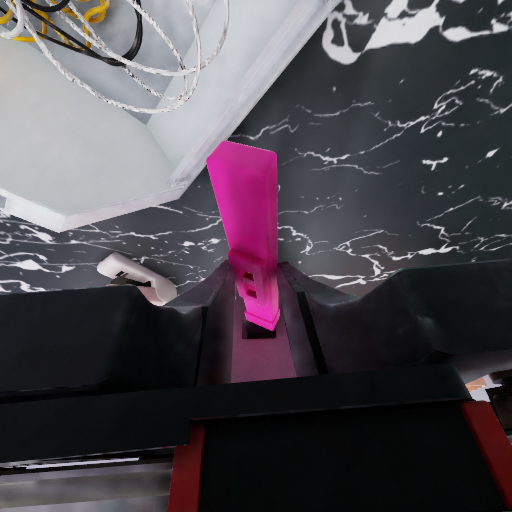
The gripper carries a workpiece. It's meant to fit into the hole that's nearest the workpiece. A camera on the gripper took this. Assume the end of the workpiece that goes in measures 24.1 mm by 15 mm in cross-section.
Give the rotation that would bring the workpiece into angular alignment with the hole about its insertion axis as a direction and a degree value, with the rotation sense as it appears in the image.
anticlockwise 25 deg
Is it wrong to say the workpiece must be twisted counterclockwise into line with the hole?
No
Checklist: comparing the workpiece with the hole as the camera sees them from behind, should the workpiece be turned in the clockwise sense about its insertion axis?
No
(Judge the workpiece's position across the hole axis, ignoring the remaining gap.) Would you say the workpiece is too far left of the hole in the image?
No
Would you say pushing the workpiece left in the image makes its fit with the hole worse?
No
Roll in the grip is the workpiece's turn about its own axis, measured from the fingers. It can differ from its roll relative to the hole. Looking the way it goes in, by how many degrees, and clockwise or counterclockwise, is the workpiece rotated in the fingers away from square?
It's rotated 29° clockwise away from square.
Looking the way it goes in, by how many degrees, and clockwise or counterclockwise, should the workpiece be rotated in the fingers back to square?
It should be rotated 29° counterclockwise back to square.
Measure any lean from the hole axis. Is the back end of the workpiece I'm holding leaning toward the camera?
Yes.
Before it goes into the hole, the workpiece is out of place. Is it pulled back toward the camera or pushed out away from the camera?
Pushed out
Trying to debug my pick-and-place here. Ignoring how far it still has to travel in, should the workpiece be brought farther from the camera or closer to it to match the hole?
Closer
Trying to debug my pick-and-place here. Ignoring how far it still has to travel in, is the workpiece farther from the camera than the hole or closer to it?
Farther
